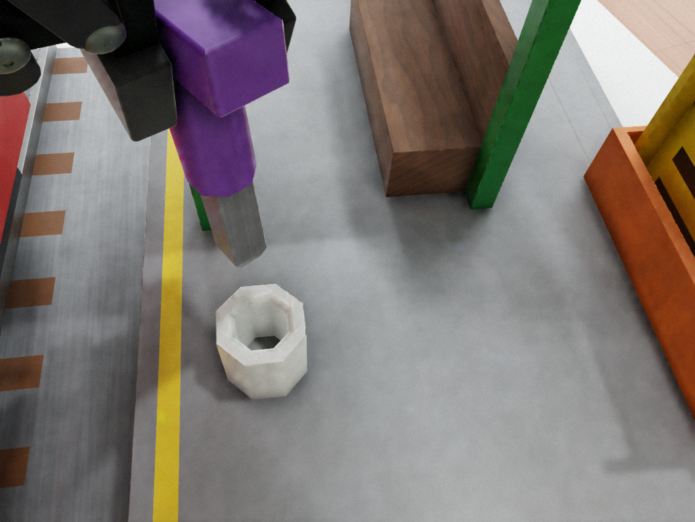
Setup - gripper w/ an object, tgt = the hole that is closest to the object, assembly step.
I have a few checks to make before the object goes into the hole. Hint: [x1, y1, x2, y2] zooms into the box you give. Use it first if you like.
[120, 70, 420, 370]
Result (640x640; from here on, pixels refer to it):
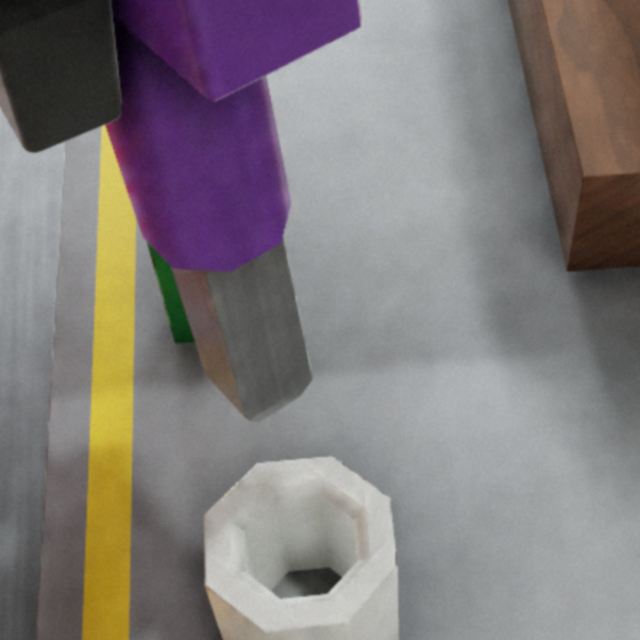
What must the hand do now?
Tilt the object's top 3° to the right and 6° toward the viewer, pivoting on its lower end. Move the object 0.0048 m toward the viewer. Then slide it straight in.
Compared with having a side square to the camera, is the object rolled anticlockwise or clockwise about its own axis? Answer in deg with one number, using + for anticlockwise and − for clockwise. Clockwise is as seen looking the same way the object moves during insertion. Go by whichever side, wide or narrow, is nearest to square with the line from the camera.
23
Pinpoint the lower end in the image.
x=263, y=393
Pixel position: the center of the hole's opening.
x=299, y=540
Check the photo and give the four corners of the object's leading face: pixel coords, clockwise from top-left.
x=217, y=391, x=272, y=357, x=310, y=396, x=254, y=431
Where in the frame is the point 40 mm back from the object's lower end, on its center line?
x=177, y=69
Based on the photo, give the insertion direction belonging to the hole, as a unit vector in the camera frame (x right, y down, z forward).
[-0.05, 0.53, 0.84]
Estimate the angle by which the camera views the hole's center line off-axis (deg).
27°
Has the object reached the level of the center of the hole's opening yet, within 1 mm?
no
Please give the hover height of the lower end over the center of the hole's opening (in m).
0.0244 m
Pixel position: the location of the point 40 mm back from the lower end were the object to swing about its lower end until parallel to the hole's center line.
x=210, y=101
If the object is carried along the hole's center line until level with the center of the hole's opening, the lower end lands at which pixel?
x=284, y=506
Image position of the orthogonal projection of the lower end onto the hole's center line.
x=281, y=431
